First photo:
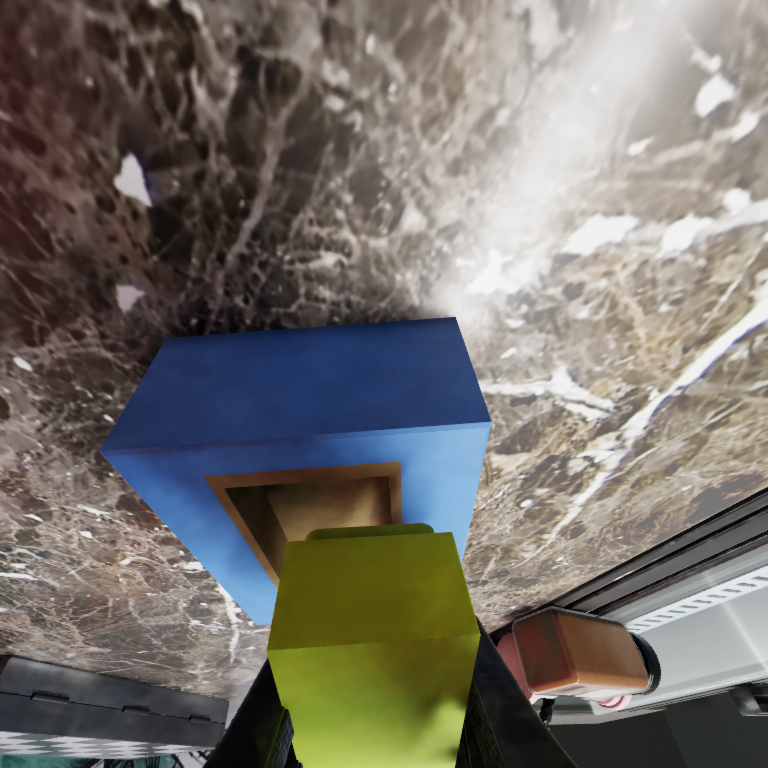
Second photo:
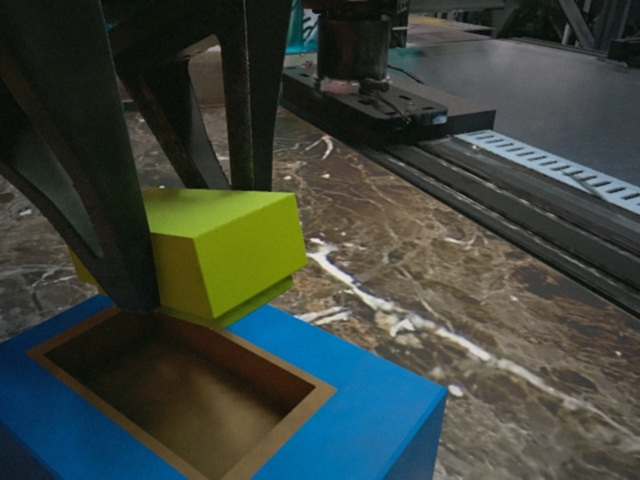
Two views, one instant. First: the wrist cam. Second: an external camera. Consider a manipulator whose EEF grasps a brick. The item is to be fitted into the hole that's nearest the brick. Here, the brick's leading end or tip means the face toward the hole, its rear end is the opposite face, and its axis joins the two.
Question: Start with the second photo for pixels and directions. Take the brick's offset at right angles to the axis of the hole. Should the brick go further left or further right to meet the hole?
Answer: left
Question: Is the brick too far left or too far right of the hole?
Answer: right
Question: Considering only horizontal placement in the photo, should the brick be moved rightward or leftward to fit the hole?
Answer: It should be moved leftward.
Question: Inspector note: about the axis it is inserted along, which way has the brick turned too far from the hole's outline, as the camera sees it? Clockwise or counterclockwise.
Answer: clockwise
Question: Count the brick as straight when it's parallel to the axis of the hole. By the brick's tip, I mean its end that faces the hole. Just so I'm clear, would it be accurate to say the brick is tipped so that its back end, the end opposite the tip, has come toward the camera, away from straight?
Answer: No
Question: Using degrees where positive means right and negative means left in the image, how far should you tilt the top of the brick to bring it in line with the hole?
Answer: 8°
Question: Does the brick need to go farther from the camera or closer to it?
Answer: Closer to the camera, by 11.2 mm.
